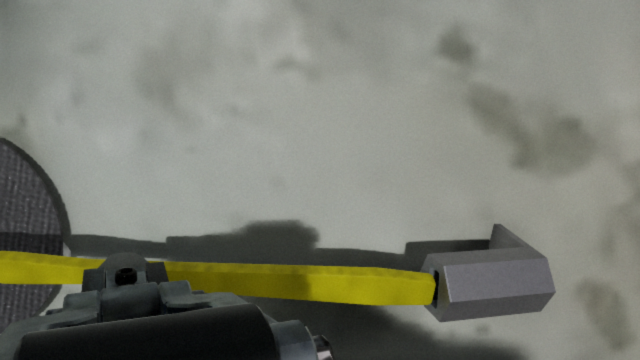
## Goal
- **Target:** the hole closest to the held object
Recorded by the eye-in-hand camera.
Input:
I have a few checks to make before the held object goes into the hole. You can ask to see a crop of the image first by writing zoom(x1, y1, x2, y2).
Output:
zoom(330, 190, 490, 350)
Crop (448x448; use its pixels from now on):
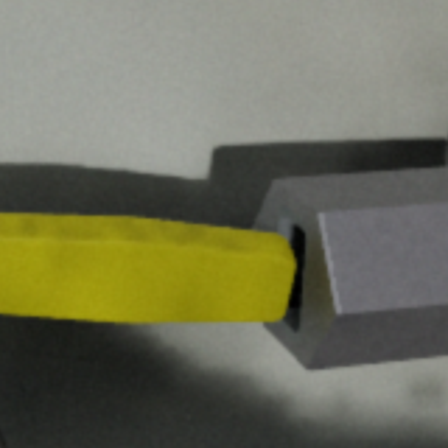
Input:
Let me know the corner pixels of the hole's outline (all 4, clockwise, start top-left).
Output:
(279, 210), (306, 232), (298, 336), (272, 311)
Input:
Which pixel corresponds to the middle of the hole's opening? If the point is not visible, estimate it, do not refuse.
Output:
(289, 272)
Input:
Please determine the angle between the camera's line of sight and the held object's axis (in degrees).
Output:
72
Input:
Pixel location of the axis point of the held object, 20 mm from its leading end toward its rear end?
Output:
(132, 269)
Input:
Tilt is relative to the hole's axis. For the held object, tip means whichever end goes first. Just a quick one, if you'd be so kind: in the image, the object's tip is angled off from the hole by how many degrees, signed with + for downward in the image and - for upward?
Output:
+8°
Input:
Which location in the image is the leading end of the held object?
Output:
(287, 278)
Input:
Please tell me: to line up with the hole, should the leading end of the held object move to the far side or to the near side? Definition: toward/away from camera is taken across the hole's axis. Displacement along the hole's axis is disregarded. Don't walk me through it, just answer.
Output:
far side
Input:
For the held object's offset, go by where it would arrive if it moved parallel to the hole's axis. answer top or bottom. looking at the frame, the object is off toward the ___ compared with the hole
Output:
bottom
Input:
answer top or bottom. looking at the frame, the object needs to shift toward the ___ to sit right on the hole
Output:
top
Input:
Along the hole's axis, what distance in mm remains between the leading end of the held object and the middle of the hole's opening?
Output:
2.1 mm
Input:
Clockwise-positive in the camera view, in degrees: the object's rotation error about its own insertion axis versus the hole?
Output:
13°
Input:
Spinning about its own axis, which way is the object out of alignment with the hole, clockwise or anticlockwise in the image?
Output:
It's out clockwise.
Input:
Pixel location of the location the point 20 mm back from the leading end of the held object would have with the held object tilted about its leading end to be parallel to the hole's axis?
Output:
(139, 291)
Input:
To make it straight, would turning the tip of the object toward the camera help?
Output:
No
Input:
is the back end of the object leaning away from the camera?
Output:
yes
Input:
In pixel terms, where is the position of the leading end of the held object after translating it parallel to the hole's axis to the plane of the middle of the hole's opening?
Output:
(302, 276)
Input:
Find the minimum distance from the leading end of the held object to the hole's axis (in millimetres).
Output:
3.5
